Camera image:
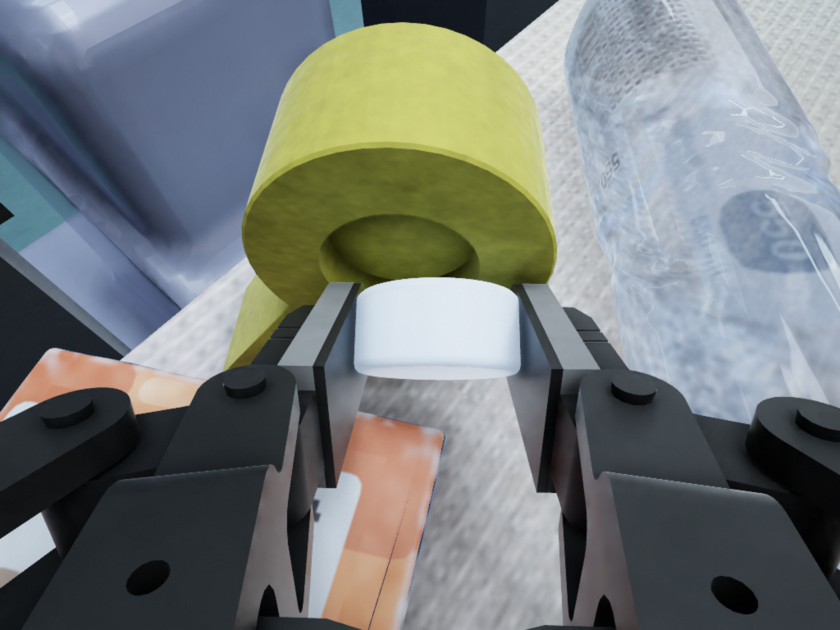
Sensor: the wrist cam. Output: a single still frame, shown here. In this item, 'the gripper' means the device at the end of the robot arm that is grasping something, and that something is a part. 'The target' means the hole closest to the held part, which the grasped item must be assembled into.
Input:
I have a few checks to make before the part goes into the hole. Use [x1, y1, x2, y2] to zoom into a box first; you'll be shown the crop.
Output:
[240, 80, 650, 490]
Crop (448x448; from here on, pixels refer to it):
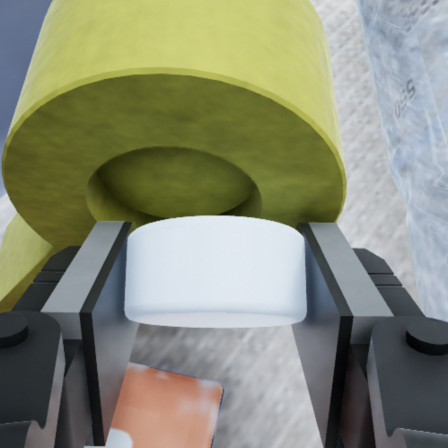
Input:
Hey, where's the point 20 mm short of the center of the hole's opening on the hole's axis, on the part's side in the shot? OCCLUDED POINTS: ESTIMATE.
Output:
(166, 303)
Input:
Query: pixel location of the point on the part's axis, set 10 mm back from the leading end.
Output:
(215, 293)
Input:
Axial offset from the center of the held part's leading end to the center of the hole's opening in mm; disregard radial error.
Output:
6.4 mm
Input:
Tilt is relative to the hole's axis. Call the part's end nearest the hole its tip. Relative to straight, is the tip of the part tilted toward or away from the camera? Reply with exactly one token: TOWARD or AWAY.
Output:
TOWARD
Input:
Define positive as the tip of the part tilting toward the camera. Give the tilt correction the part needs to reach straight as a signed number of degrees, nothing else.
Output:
-19
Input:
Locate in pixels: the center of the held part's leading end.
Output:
(215, 238)
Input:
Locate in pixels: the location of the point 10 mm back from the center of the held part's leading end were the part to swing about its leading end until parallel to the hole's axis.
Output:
(213, 287)
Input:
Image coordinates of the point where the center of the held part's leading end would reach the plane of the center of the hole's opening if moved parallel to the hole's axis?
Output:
(216, 209)
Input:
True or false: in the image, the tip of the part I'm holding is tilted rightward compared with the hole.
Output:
False
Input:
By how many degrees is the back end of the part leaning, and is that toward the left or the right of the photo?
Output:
3°, toward the right.
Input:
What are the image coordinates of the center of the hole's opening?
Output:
(174, 207)
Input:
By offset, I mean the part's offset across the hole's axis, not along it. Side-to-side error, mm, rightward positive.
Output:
7.9 mm
